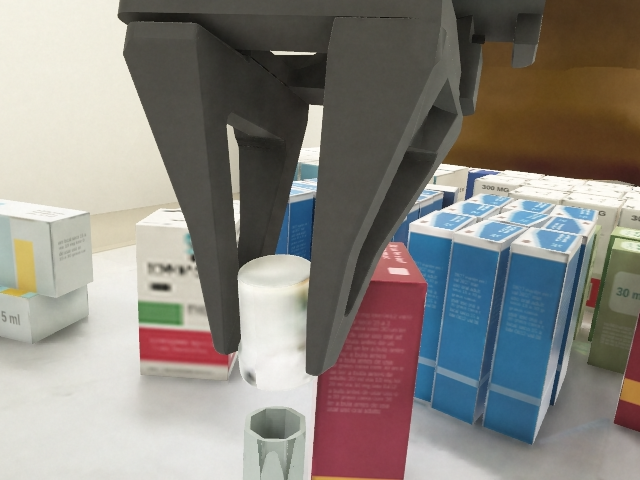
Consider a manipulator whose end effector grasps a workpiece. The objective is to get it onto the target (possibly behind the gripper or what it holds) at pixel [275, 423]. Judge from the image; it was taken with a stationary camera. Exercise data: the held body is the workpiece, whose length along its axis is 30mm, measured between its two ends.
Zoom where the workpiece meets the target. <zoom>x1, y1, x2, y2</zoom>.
<zoom>160, 190, 450, 480</zoom>
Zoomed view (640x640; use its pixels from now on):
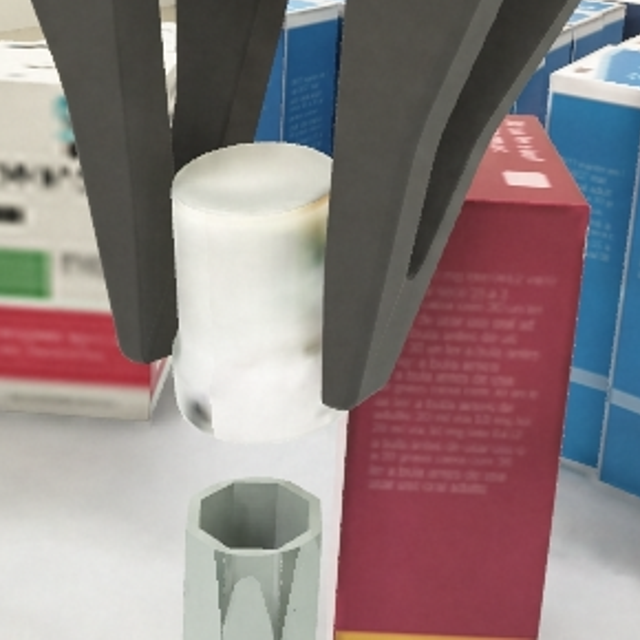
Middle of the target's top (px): (255, 514)
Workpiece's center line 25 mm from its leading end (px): (259, 211)
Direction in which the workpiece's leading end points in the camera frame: [0.02, 0.90, 0.44]
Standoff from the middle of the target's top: 15.5 mm
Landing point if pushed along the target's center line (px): (265, 502)
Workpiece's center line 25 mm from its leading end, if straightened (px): (279, 195)
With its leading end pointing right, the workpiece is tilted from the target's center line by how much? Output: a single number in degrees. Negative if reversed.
5
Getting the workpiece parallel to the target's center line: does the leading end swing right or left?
Left
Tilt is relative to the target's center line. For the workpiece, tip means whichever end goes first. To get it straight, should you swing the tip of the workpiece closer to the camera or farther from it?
closer
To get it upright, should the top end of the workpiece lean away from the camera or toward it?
away
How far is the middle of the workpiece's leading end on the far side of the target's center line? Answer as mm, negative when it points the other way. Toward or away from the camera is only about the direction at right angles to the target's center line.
2.6
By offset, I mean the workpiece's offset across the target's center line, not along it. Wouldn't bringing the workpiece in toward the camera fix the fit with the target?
Yes
